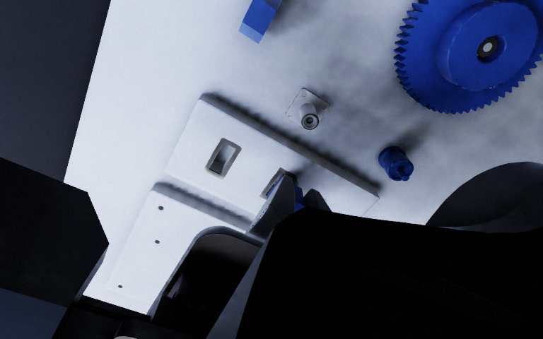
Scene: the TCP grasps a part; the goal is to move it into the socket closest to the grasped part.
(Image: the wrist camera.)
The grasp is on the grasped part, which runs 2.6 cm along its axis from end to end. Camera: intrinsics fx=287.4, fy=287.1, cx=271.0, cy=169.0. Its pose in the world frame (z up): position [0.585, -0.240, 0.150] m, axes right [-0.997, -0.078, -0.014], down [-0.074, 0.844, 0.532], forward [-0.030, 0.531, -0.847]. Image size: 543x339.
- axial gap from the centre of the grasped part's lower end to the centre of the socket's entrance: 2 mm
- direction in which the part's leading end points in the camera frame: [-0.01, -0.48, 0.88]
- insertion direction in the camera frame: [0.01, -0.53, 0.85]

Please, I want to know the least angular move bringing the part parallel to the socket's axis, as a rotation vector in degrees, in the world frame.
[-4, 1, 0]
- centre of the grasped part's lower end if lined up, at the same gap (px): [280, 190]
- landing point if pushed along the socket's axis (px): [280, 185]

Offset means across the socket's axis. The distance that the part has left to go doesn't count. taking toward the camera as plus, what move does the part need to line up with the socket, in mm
-2 mm

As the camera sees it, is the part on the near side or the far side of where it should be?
the near side
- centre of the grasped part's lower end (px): [280, 187]

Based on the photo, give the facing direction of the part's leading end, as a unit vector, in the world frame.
[0.02, 0.06, -1.00]
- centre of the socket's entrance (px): [280, 187]
